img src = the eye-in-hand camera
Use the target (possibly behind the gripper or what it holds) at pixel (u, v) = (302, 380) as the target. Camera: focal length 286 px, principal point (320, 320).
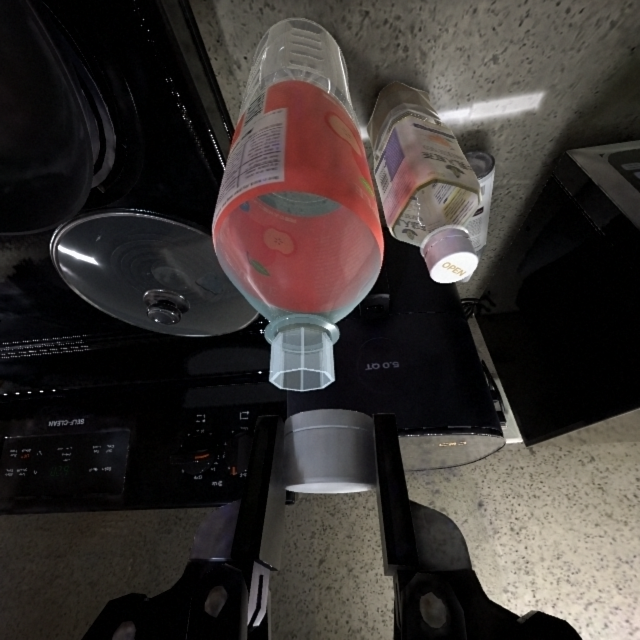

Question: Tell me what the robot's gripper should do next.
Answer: Swing the held cap's back end 4° farther from the camera, pivoting on its leading end. Move the held cap 10 mm left and 4 mm farther from the camera. Then slide it straight on.
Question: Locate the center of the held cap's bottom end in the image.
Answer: (329, 422)
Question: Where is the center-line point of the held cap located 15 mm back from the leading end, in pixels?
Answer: (330, 470)
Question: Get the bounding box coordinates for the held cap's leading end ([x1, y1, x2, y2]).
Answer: [284, 408, 373, 434]
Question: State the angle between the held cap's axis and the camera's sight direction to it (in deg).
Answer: 74
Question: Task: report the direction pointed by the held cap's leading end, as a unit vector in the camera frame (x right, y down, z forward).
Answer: [-0.01, -0.81, 0.59]
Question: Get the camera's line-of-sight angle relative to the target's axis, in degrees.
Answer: 70
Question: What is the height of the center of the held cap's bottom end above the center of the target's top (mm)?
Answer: 17
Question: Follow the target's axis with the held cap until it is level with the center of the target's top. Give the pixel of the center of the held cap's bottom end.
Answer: (326, 376)
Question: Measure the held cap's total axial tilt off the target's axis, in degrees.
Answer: 4
